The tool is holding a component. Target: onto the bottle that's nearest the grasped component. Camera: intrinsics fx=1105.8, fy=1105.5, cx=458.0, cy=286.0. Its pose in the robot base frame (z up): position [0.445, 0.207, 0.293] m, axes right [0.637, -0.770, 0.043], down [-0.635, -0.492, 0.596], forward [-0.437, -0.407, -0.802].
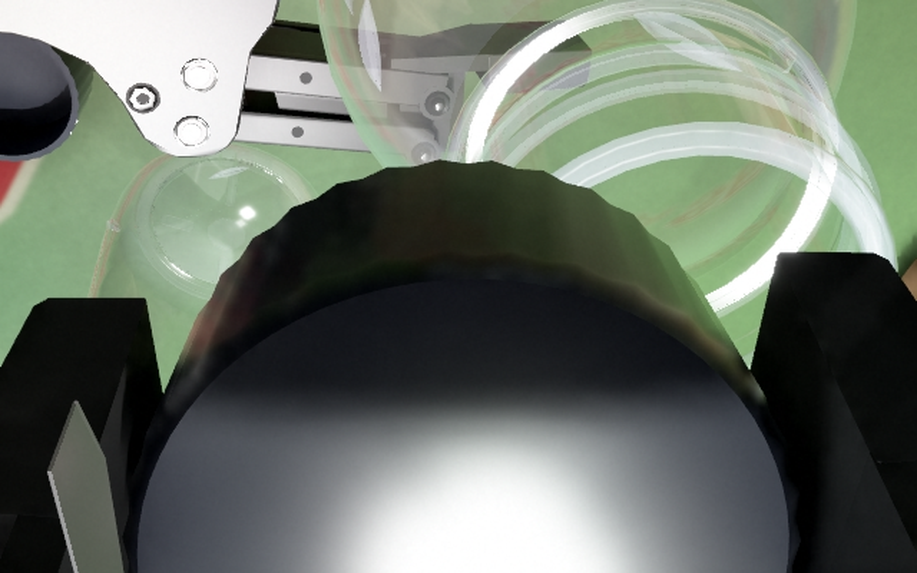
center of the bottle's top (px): (685, 321)
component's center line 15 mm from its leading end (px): (464, 548)
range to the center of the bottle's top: 8.8 cm
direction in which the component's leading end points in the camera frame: [-0.04, -0.39, 0.92]
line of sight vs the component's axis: 30°
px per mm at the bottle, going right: 13.0
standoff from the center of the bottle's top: 7.7 mm
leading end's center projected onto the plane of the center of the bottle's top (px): (451, 356)

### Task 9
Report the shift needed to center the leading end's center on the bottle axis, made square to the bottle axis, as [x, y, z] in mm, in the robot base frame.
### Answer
[13.8, -12.2, 0.0]

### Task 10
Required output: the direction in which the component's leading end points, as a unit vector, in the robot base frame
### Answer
[-0.17, -0.15, -0.97]

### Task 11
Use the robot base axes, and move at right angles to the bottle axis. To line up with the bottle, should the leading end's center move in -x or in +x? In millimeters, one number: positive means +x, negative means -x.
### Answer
13.8

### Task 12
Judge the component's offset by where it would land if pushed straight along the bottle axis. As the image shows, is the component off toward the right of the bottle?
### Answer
No

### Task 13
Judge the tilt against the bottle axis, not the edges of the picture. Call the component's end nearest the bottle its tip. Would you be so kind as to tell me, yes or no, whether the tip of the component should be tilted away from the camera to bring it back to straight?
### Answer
No

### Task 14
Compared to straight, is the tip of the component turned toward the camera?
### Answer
No

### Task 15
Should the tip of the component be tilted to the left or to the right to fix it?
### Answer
The tip should be tilted to the right.

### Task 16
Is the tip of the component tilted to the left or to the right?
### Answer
The tip is tilted to the left.
